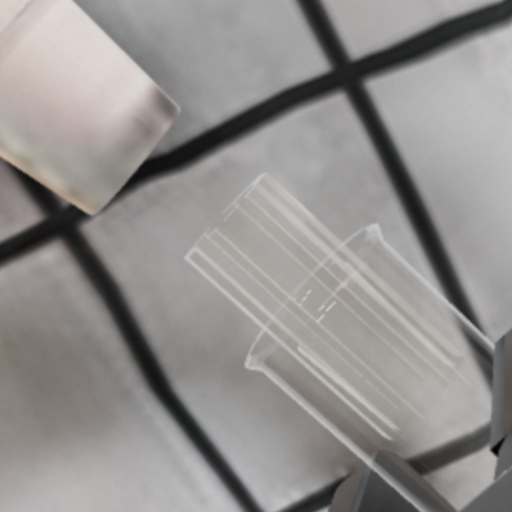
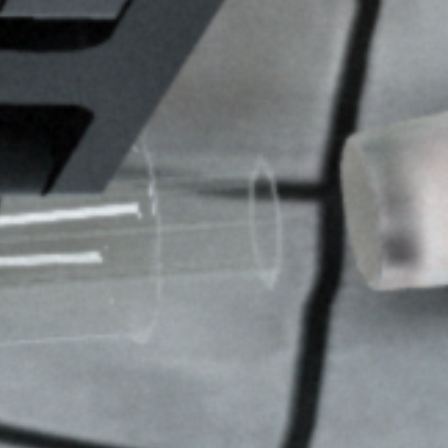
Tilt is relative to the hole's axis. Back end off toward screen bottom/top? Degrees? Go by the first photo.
Toward screen bottom, 3°
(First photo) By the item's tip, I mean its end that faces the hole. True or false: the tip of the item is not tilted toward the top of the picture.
False
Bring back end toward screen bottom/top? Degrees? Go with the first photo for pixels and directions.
Toward screen top, 3°
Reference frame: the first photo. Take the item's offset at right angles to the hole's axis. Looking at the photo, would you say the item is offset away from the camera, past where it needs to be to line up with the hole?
No
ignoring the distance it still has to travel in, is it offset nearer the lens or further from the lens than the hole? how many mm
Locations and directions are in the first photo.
nearer the lens, 4.0 mm
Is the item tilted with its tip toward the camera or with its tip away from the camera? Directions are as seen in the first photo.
It's tilted 4° with its tip away from the camera.
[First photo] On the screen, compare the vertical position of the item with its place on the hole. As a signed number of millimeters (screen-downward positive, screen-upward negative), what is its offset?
-1.6 mm
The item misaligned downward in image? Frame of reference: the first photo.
No
